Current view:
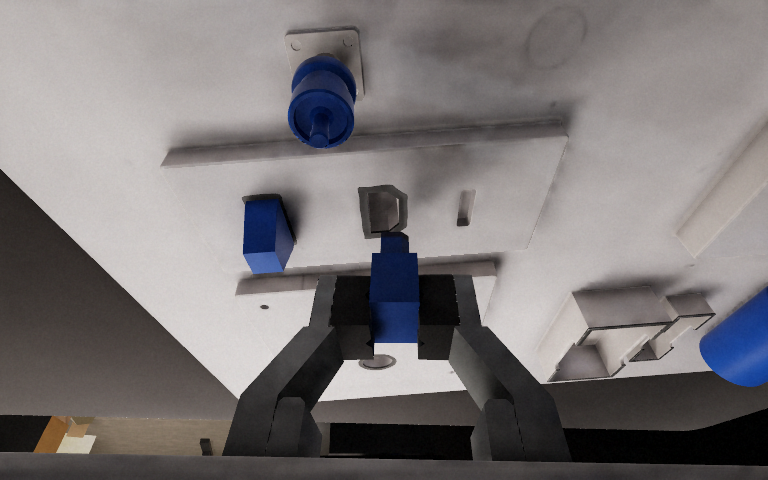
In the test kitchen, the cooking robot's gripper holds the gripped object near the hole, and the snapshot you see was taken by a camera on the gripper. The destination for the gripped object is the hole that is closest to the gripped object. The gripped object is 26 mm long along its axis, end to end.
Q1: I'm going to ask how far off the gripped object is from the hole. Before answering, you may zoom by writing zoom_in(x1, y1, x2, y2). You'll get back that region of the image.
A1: zoom_in(320, 160, 550, 390)
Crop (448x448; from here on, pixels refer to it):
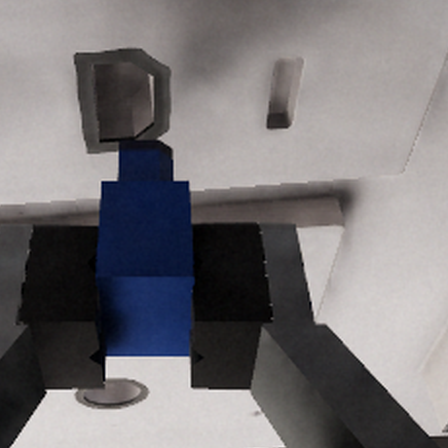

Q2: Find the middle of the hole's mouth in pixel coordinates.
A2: (124, 104)

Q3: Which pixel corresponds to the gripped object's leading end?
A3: (147, 175)

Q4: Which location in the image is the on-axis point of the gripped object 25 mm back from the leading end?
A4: (146, 313)

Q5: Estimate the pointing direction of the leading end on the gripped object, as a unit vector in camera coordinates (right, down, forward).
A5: [0.03, -0.73, 0.68]

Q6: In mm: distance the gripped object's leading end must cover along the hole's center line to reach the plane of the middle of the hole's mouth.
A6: 13.5 mm

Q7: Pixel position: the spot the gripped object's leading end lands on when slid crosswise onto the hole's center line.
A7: (129, 164)

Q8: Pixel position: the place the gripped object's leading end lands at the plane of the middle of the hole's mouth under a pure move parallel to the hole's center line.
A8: (140, 116)

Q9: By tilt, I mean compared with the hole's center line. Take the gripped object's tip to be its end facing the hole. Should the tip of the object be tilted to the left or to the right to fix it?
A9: The tip should be tilted to the left.

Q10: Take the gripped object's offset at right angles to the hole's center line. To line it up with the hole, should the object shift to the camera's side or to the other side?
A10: the camera's side

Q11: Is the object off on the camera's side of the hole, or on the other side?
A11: the other side

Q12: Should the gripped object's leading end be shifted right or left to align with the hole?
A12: left

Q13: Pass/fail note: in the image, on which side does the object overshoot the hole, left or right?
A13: Right

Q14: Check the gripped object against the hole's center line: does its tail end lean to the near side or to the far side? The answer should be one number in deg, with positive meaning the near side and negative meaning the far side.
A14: +1
